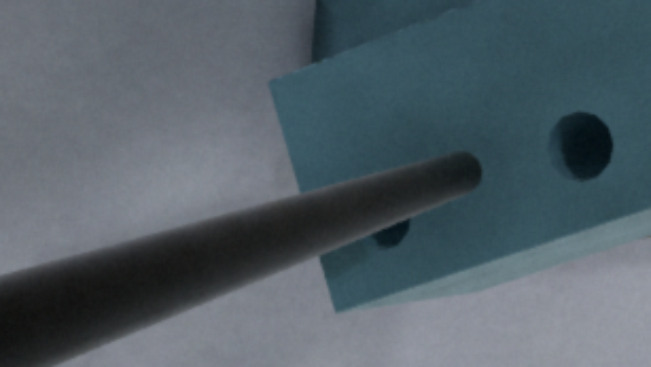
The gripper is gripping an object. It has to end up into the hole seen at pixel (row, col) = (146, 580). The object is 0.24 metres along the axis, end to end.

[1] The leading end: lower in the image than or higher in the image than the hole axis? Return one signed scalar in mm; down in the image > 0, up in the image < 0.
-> 2.1

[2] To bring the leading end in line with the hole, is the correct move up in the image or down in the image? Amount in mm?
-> Up, 2.1 mm

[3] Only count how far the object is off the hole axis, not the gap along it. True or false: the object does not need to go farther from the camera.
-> True

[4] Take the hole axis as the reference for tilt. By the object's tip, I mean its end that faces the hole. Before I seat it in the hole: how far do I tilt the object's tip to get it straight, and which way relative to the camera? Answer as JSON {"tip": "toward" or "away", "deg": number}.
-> {"tip": "toward", "deg": 9}

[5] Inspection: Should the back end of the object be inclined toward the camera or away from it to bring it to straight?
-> The back end should be inclined 9° away from the camera.

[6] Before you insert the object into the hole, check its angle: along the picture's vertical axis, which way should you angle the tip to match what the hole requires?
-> Down

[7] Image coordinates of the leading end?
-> [462, 172]

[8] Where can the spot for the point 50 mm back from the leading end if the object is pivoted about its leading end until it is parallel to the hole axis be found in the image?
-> [228, 183]

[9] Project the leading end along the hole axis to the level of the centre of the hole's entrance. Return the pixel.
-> [504, 169]

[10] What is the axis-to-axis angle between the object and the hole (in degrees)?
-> 10°
